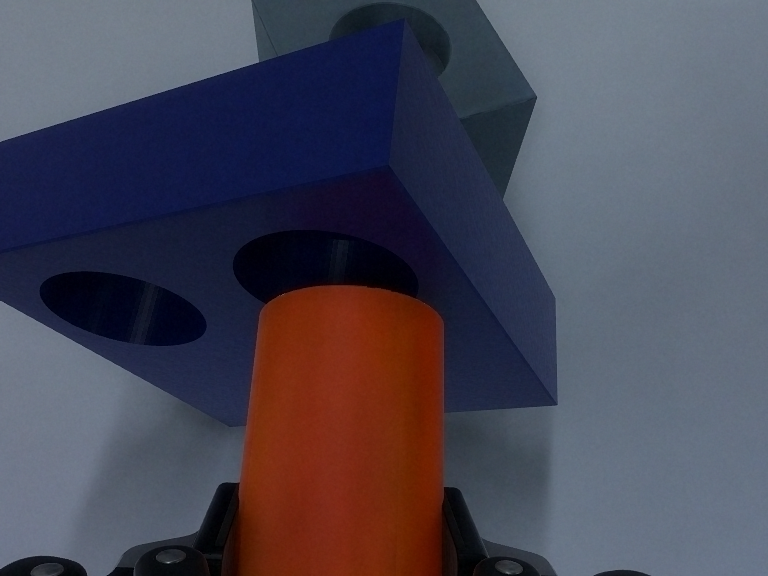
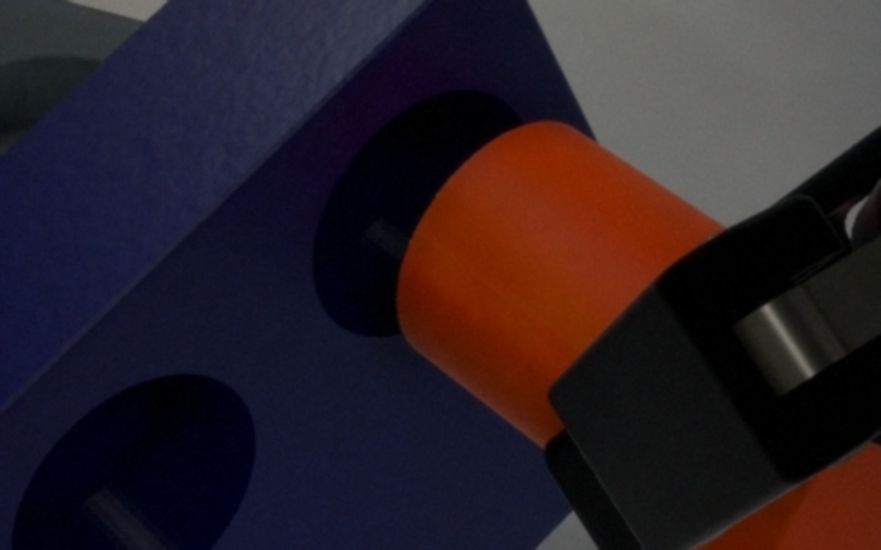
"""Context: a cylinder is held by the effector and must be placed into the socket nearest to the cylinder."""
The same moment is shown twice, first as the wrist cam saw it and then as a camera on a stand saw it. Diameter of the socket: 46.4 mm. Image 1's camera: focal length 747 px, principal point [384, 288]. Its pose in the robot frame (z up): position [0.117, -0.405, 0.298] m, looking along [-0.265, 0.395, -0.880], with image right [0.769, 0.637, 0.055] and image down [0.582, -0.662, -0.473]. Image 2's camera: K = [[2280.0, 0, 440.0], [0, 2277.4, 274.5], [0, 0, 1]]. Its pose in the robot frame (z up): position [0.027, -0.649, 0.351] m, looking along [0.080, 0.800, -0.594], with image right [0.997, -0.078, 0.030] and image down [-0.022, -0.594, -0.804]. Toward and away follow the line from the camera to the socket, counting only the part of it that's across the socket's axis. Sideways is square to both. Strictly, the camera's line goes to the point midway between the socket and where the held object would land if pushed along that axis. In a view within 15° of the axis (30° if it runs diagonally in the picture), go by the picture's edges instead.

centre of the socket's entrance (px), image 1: [325, 281]
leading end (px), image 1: [352, 324]
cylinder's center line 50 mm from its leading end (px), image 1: [339, 535]
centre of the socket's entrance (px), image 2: [425, 216]
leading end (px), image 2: [497, 240]
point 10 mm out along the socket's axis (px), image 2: [463, 244]
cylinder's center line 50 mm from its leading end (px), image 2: [718, 398]
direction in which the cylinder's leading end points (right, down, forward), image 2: [-0.67, -0.50, 0.55]
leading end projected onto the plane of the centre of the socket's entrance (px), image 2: [460, 214]
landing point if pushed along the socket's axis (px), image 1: [356, 289]
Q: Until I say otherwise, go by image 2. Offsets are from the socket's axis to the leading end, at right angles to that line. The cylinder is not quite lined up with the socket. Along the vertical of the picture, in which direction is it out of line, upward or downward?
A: Upward
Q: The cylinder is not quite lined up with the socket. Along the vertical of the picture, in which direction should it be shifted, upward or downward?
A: Downward
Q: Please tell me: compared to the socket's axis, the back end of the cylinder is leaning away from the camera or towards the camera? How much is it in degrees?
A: away, 4.3°
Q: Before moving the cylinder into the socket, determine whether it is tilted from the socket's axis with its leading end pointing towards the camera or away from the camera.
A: towards
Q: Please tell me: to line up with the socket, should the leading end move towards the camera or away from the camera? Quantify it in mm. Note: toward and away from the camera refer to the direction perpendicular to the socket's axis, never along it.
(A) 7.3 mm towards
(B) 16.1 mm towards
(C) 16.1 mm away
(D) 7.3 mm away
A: A
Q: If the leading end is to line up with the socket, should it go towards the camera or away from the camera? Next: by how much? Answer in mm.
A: towards, 7.3 mm
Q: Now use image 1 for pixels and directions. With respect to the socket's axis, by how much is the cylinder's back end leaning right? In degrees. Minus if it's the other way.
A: 3.4
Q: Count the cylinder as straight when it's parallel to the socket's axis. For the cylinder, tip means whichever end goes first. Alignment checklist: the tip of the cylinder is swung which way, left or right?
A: left
